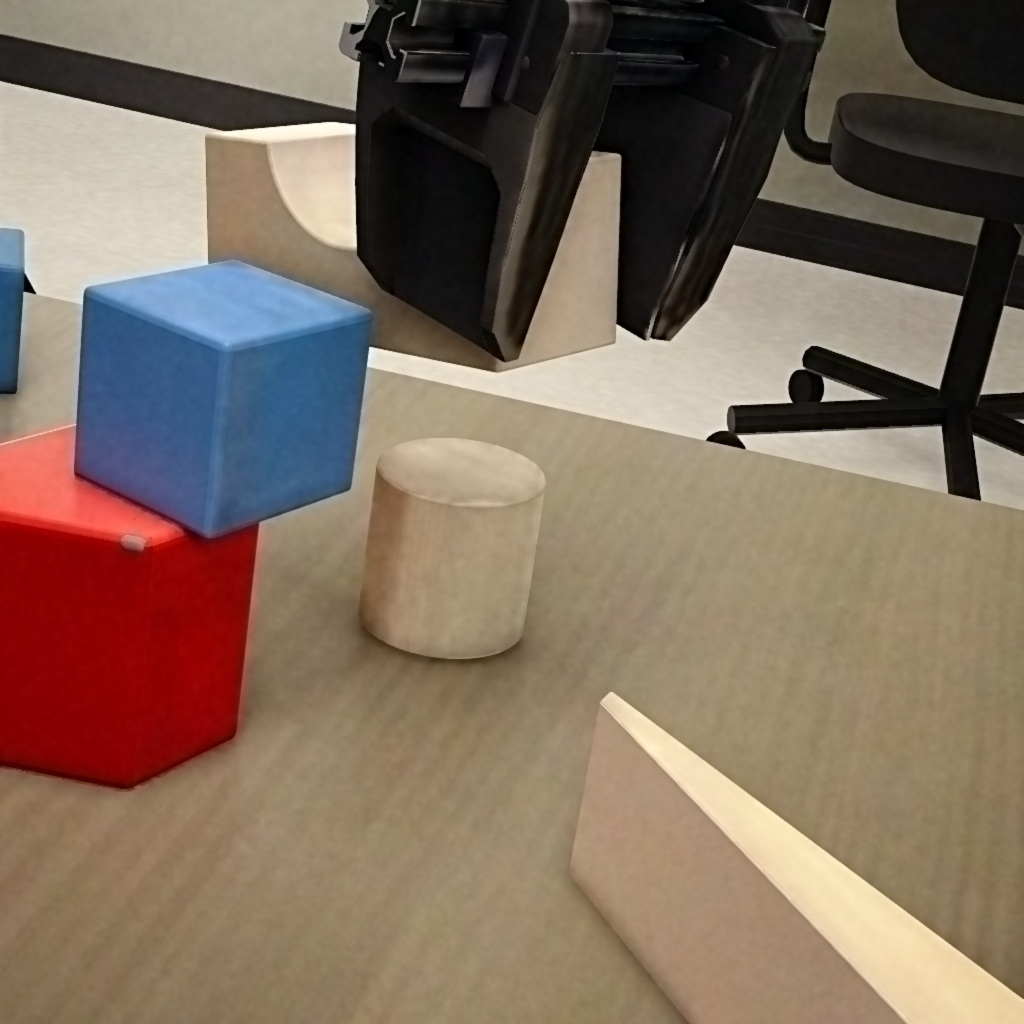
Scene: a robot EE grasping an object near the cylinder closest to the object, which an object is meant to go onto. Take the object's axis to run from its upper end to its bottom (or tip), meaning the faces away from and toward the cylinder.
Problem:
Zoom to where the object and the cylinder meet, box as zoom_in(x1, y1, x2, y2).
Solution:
zoom_in(80, 30, 690, 640)
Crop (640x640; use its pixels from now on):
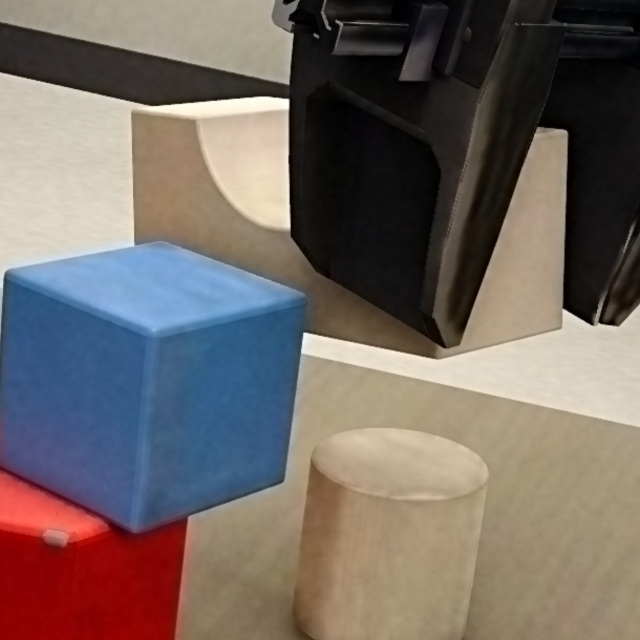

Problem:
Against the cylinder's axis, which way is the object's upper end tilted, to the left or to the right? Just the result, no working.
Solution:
left

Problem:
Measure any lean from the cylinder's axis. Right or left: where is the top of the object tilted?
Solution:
left

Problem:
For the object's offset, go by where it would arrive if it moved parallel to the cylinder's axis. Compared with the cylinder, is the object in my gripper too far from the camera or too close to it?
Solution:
It's too close to the camera.

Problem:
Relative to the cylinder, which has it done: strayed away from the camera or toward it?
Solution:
toward

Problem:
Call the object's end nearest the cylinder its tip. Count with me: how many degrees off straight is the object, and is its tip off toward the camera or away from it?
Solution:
6 degrees, toward the camera.

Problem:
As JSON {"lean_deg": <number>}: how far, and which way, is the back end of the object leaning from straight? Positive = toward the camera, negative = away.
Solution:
{"lean_deg": -6}

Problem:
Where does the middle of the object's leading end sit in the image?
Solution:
[343, 313]

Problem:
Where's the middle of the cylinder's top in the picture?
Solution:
[400, 460]

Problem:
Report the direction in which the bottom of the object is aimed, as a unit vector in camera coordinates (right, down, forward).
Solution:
[-0.02, 0.95, 0.30]

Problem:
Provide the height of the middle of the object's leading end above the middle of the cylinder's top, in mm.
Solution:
28.2

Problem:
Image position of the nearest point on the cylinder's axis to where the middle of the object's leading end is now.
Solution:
[425, 297]

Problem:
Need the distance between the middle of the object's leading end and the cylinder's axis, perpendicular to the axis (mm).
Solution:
18.5
